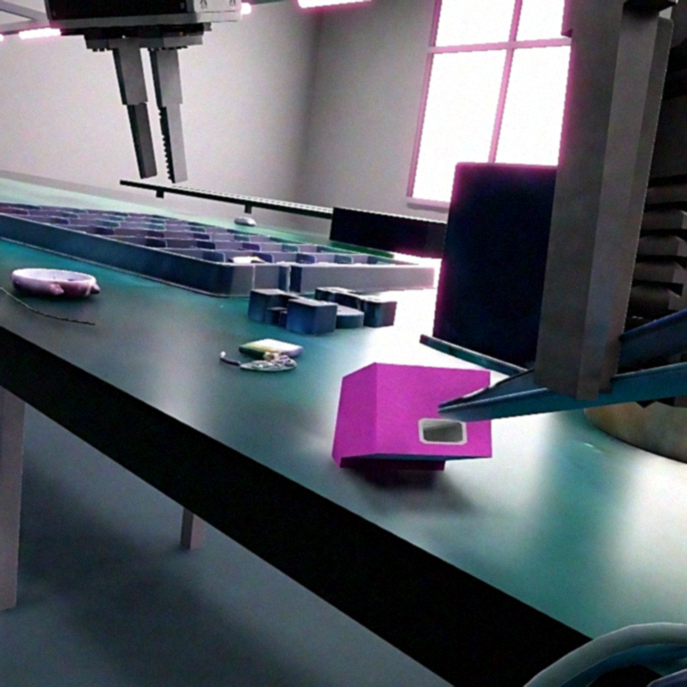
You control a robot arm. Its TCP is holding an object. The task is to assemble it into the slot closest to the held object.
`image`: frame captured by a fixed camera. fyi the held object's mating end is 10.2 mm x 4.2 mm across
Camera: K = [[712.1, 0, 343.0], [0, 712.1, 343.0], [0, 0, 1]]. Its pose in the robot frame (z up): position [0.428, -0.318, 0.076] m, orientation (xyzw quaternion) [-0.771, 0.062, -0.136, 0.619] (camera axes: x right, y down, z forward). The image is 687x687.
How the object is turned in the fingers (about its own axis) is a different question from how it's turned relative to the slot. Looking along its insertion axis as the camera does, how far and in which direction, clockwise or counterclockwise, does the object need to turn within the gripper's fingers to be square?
It needs to turn 9° counterclockwise in the fingers.
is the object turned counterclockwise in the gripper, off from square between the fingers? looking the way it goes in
no
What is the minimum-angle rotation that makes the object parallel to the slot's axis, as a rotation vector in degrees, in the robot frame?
[1, 0, 1]
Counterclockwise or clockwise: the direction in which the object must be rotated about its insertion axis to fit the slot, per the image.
counterclockwise
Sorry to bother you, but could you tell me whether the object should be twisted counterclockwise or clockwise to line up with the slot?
Counterclockwise
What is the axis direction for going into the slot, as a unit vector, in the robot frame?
[0.00, 0.92, -0.40]
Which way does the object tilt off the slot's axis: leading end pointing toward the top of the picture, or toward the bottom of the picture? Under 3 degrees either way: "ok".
ok
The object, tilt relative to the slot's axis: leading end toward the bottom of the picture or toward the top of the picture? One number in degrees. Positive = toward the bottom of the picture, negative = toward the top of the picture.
1
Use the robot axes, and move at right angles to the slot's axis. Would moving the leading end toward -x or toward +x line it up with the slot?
+x
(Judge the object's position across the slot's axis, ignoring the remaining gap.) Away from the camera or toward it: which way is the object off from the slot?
toward
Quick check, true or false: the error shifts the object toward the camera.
True
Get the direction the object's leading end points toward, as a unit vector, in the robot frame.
[0.01, 0.91, -0.41]
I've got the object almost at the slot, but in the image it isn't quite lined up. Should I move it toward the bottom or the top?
bottom
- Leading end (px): x=450, y=413
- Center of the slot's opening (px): x=442, y=431
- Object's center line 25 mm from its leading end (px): x=501, y=401
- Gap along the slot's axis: 15 mm
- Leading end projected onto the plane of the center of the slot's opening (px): x=425, y=418
